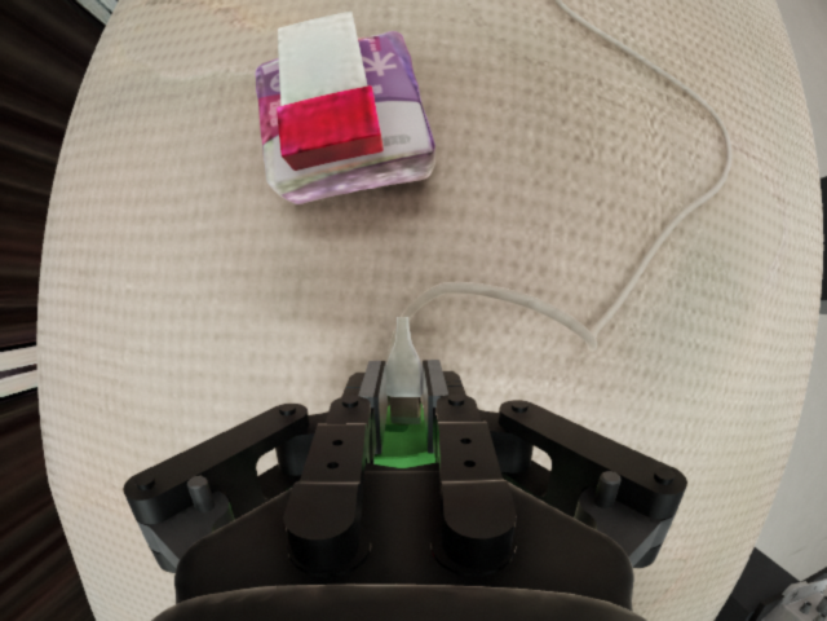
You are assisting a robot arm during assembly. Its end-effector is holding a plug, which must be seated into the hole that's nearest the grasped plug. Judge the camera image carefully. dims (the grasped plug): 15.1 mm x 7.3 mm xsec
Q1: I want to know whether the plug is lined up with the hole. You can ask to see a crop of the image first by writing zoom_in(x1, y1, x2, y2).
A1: zoom_in(300, 270, 500, 470)
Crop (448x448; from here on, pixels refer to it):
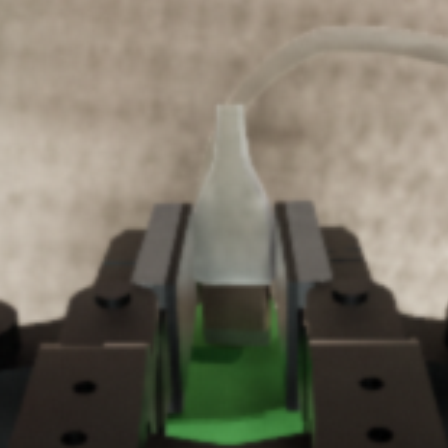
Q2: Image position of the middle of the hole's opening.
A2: [199, 354]
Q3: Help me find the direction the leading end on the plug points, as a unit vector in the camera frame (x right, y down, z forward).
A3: [0.03, 1.00, 0.03]
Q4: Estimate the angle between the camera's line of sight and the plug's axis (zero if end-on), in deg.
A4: 72°
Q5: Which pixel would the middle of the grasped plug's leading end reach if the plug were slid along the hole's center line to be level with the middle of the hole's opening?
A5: [238, 353]
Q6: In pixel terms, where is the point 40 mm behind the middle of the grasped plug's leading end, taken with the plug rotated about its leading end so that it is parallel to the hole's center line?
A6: [231, 128]
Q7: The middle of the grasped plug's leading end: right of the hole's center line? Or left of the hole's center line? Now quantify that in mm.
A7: Right, 7 mm
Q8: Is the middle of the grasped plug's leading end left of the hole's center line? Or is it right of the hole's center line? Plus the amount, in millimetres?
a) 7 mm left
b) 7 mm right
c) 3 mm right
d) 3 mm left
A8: b
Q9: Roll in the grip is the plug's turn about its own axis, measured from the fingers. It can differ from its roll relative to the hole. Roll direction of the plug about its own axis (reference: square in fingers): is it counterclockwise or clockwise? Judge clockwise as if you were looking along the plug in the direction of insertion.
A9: Clockwise
